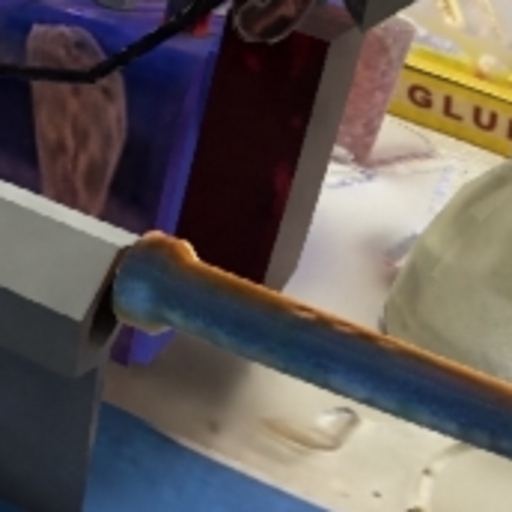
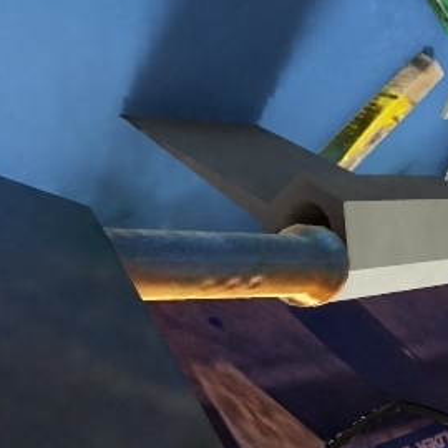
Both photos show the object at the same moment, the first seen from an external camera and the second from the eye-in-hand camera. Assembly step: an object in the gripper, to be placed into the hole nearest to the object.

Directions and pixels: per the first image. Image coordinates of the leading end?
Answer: [134, 274]
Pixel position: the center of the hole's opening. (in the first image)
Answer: [111, 308]
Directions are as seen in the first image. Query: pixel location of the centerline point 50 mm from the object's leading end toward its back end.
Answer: [440, 395]
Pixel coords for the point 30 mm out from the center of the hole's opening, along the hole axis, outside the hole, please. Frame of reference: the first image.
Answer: [286, 382]
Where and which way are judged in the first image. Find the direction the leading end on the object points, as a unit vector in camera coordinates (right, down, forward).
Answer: [-0.81, -0.28, 0.52]
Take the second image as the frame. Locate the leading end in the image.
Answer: [316, 265]
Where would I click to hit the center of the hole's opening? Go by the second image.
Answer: [302, 238]
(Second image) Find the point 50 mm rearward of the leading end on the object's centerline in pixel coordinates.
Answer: [147, 264]
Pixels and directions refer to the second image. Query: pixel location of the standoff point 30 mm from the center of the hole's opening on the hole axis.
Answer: [185, 247]
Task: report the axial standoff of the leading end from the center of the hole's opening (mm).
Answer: 2.3 mm
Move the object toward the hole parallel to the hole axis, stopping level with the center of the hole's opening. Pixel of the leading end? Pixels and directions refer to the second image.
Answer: [324, 264]
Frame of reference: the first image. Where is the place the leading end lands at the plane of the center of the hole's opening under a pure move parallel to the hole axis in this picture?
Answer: [121, 268]
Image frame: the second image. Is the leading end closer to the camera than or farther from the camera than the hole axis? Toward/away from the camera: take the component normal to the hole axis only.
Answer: Closer
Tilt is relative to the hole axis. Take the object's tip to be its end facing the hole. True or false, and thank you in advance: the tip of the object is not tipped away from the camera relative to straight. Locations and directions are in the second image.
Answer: False
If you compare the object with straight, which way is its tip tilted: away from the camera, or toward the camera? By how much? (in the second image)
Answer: Away from the camera, 14 degrees
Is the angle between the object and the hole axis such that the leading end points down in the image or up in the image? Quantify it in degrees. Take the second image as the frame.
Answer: Down, 3°
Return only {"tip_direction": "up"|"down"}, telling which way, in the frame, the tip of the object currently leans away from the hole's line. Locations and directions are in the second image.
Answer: {"tip_direction": "down"}
